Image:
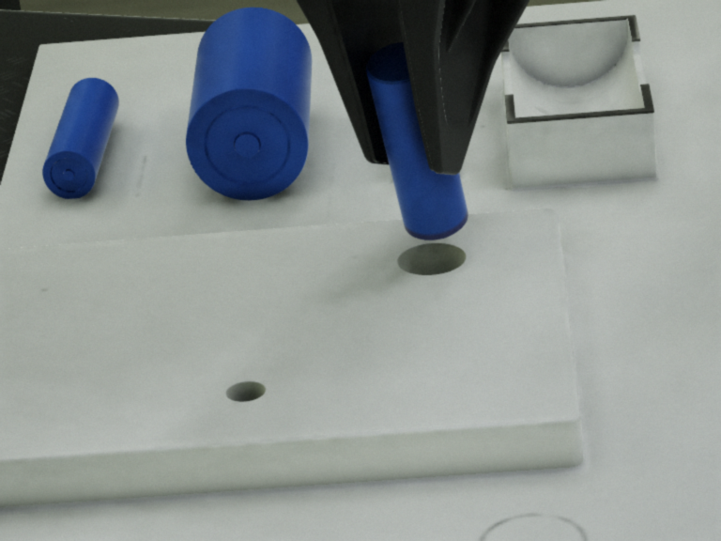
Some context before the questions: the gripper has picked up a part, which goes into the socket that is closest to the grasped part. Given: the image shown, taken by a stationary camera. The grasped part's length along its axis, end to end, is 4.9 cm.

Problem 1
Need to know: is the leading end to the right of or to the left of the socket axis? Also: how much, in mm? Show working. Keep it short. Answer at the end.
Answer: Leading end at [436, 220], socket at [431, 258]
Gap along the axis ≈ 9.0 mm
Pushed straight in, it lands at [439, 252]
Its miss has a component of 8.0 px to the right
Scale that way ≈ 4.05 px/mm
Offset = 8.0 / 4.05 = 2.0 mm
Final answer: Right, 2.0 mm
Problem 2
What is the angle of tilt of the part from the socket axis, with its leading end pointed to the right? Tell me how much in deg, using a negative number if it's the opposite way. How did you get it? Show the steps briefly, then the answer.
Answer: Leading end at [436, 220]
30 mm back along its center line: [414, 125]
If it were straight, that would be at [426, 109]
The difference has a component of 13.4 px to the left
At about 4.16 px/mm, that's 13.4 / 4.16 = 3.2 mm
Its tail end leans asin(3.2 / 30) = 6° that way, so its leading end points to the right
Final answer: 6
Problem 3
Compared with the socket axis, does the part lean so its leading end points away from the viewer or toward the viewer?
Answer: Away
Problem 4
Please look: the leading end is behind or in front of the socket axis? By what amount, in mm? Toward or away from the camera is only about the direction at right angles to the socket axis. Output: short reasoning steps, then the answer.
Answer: Leading end at [436, 220], socket at [431, 258]
Gap along the axis ≈ 9.0 mm
Pushed straight in, it lands at [439, 252]
Its miss has a component of 5.5 px away from the viewer
Scale that way ≈ 1.85 px/mm
Offset = 5.5 / 1.85 = 3.0 mm
Final answer: Behind, 3.0 mm
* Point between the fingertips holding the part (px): [414, 168]
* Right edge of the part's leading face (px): [468, 214]
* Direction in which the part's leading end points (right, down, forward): [0.19, 0.74, 0.64]
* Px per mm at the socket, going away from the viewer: 1.9
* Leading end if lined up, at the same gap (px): [428, 226]
